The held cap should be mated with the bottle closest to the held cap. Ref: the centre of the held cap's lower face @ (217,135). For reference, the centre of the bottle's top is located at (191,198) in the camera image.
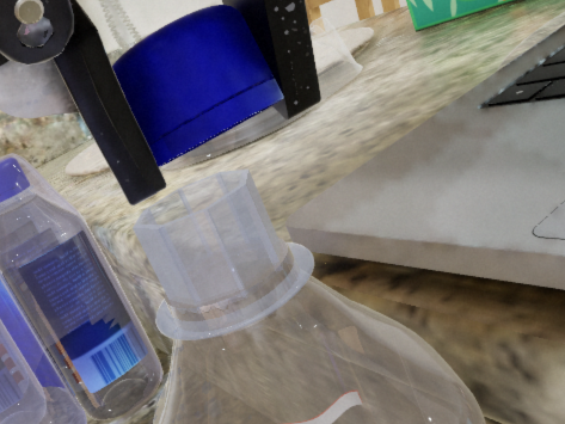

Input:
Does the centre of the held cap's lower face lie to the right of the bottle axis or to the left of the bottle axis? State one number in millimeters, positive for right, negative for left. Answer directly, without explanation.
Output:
9
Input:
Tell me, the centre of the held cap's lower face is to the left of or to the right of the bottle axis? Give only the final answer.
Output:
right
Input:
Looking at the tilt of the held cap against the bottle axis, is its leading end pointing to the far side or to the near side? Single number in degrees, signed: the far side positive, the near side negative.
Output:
-11
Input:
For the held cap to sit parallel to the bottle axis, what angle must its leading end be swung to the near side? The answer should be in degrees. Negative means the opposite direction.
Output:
-11
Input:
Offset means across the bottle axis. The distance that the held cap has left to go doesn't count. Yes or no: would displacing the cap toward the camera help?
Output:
Yes
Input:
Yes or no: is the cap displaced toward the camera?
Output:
No
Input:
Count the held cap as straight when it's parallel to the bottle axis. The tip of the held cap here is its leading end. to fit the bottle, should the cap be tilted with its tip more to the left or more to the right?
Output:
left
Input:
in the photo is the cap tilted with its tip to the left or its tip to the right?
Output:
right
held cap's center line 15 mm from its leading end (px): (180,65)
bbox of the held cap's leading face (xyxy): [151, 98, 284, 170]
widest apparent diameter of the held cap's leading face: 151 px
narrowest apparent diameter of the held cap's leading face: 3 px
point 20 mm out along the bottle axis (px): (143,96)
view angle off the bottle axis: 76°
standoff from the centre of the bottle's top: 7 mm
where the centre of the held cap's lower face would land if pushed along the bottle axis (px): (231,166)
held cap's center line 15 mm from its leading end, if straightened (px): (185,62)
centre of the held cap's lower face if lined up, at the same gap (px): (175,164)
